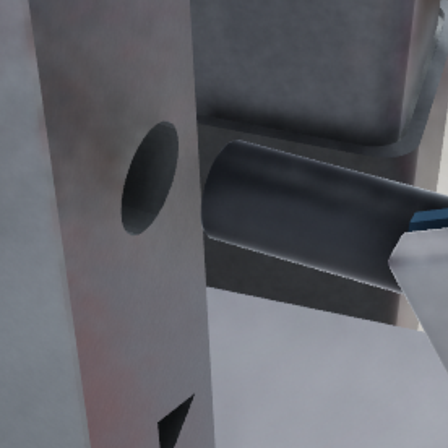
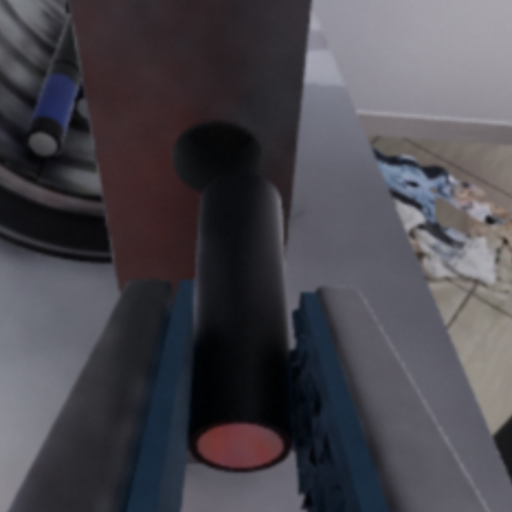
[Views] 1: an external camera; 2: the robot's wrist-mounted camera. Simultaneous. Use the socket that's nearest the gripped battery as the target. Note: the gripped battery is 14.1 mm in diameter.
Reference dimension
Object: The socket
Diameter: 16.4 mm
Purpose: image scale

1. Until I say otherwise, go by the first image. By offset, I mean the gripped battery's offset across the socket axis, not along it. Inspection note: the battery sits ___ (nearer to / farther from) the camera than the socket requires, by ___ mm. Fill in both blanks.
Farther from, 5 mm
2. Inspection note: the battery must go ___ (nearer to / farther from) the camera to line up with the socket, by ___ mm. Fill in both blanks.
Nearer to, 5 mm
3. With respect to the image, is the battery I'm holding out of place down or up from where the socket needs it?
up
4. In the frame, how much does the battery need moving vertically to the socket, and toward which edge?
2 mm, toward the bottom edge
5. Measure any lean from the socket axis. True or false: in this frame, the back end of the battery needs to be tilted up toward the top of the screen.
False
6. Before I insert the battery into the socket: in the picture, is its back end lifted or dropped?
Lifted
